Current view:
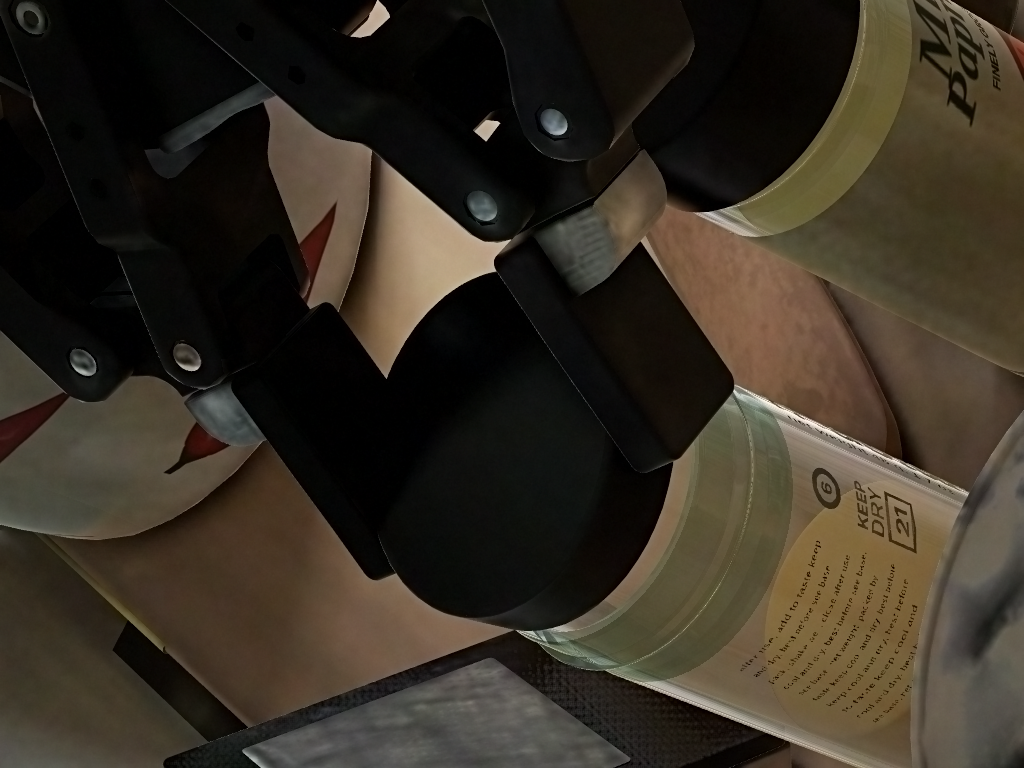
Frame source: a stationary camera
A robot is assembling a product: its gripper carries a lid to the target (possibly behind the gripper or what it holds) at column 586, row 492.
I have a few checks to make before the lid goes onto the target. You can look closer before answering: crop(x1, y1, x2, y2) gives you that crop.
crop(360, 180, 910, 730)
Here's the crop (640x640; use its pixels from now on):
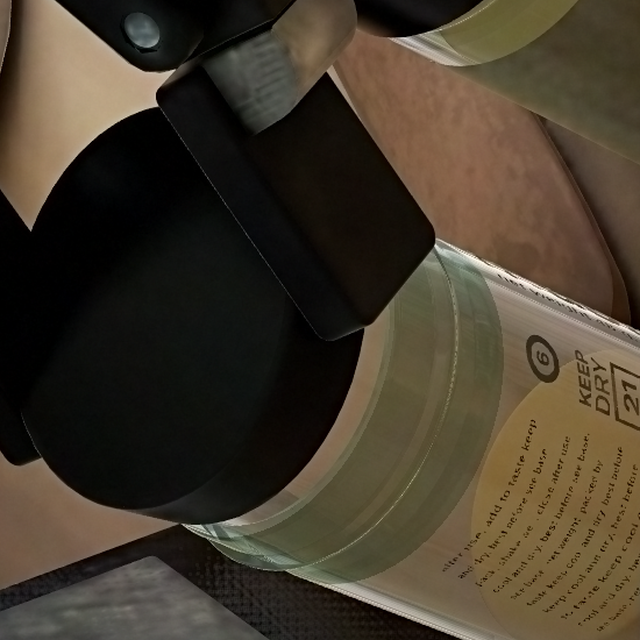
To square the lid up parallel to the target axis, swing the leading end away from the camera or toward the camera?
toward
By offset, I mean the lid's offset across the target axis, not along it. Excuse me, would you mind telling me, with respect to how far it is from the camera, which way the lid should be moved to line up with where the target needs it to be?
Nearer the camera
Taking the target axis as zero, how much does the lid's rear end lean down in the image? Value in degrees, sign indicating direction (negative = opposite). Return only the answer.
7.3
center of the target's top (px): (263, 363)
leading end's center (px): (217, 321)
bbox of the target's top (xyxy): [137, 188, 394, 541]
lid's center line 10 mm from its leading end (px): (160, 307)
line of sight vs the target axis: 49.7°
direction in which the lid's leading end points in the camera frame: [0.71, 0.17, 0.69]
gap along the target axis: 7.8 mm
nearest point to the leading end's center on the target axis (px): (218, 344)
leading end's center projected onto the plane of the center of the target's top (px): (261, 339)
